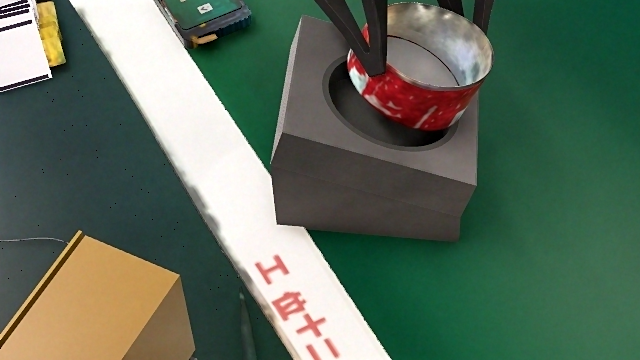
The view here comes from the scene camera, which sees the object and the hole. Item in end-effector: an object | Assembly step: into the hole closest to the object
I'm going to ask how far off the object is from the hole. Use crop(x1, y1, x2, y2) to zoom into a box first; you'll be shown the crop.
crop(300, 0, 580, 280)
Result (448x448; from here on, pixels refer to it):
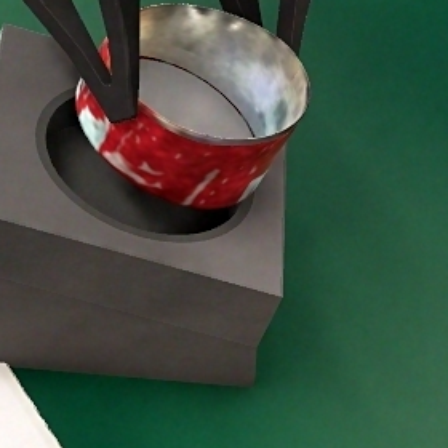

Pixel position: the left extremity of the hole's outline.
[49, 119]

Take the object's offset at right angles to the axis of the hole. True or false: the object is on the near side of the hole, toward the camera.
False

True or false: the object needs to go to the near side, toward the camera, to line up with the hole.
True

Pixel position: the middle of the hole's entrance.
[145, 160]

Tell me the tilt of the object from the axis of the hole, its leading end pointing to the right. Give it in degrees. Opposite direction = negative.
-7

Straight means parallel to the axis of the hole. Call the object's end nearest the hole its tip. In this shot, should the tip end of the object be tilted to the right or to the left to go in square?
It should be tilted to the right.

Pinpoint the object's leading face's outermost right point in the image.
[258, 181]

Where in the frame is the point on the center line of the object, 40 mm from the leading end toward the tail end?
[211, 65]

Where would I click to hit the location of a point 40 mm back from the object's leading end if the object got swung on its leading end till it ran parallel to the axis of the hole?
[200, 59]

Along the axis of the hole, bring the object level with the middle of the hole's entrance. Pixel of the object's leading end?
[163, 143]

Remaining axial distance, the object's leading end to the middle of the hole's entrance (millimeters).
6.6 mm

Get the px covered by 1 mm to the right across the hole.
2.5
